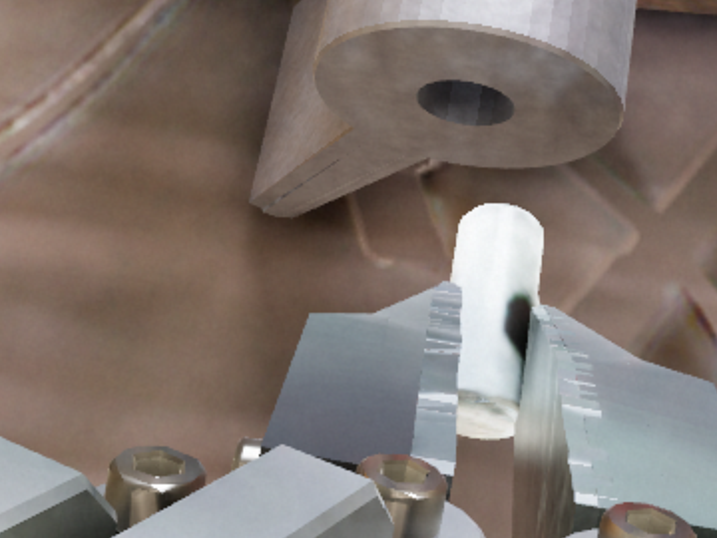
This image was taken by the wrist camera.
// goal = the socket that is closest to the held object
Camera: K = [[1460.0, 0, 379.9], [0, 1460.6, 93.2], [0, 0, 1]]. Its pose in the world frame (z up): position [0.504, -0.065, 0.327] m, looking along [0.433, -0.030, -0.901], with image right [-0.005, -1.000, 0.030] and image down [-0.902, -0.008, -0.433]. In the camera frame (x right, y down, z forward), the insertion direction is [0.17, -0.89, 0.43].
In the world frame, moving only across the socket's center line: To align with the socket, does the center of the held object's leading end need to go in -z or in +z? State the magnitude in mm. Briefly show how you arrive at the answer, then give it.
Move right ≈ -6.0 mm, along [-0.18, -0.98, 0.03]
Move away from the camera ≈ 6.4 mm, along [-0.01, -0.03, -1.00]
z: -6.0 × 0.03 + 6.4 × -1.0 = -6.6 mm
Answer: -z, 6.6 mm
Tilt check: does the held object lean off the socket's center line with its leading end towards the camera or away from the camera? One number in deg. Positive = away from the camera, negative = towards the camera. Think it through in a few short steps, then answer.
If it were straight, the held object would be seen about 69° from end-on
It's seen about 57° from end-on
Its rear end leans 69 - 57 = 12° towards the camera, so its leading end points away from the camera
Answer: +12
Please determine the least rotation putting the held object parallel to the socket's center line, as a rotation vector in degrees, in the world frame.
[-2, -11, 0]
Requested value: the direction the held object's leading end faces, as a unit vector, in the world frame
[0.96, -0.17, -0.20]
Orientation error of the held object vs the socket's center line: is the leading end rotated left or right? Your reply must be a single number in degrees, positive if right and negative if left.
0
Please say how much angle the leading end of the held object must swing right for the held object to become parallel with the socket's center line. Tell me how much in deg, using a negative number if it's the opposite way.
0
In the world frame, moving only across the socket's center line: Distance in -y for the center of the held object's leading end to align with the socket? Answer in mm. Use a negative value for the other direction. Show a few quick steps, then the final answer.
Move right ≈ -6.0 mm, along [-0.18, -0.98, 0.03]
Move away from the camera ≈ 6.4 mm, along [-0.01, -0.03, -1.00]
y: -6.0 × -0.98 + 6.4 × -0.03 = 5.7 mm
Answer: -5.7
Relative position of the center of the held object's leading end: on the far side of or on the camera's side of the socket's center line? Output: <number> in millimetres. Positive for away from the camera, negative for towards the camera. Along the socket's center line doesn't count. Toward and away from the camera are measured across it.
-6.4
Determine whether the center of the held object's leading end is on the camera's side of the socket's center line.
yes
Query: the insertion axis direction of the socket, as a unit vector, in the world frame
[0.98, -0.18, 0.00]
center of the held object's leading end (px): (502, 223)
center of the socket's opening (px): (465, 103)
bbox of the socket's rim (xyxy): [416, 80, 514, 125]
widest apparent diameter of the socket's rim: 100 px
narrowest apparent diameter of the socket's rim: 43 px
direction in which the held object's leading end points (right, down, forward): [0.16, -0.78, 0.60]
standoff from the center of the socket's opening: 16.3 mm
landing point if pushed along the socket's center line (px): (522, 86)
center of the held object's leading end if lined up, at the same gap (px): (443, 235)
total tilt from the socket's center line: 11°
